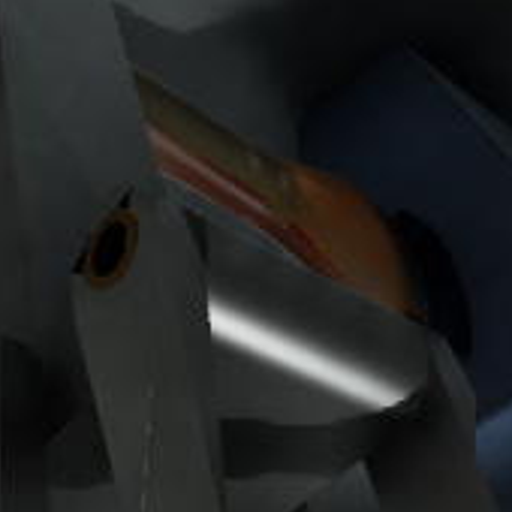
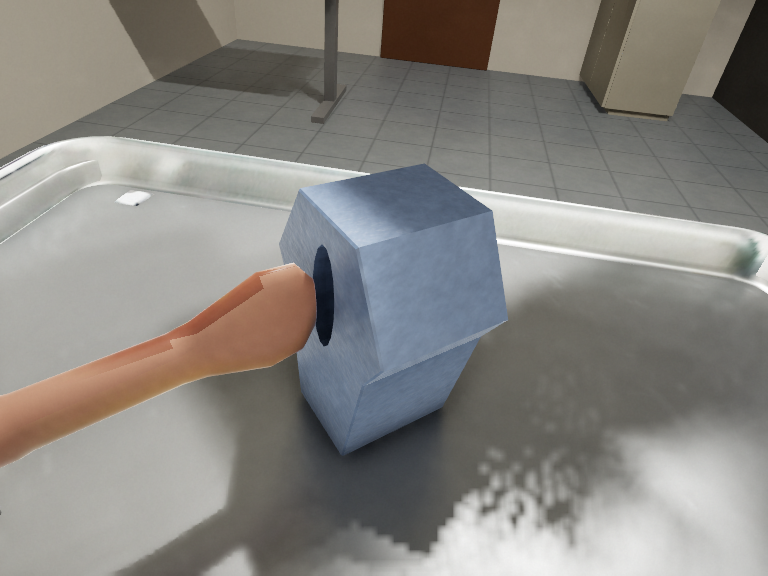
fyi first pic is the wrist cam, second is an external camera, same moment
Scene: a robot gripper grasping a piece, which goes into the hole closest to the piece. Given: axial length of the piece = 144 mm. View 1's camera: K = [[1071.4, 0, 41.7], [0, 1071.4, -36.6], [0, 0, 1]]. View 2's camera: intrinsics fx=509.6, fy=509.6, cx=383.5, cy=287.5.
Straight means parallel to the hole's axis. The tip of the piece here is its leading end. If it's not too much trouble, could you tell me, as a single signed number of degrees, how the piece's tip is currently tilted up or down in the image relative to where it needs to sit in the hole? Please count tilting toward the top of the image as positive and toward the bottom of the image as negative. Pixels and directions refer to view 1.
+2°
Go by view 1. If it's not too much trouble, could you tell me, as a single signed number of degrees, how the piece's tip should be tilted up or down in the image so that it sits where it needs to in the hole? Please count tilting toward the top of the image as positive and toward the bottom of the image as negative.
-2°
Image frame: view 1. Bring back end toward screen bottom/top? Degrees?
Toward screen top, 2°
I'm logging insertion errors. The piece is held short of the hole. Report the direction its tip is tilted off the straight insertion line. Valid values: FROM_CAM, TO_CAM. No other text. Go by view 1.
TO_CAM
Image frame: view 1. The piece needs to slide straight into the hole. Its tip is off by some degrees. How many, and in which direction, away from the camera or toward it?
4 degrees, toward the camera.
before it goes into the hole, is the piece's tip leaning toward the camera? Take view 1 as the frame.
yes
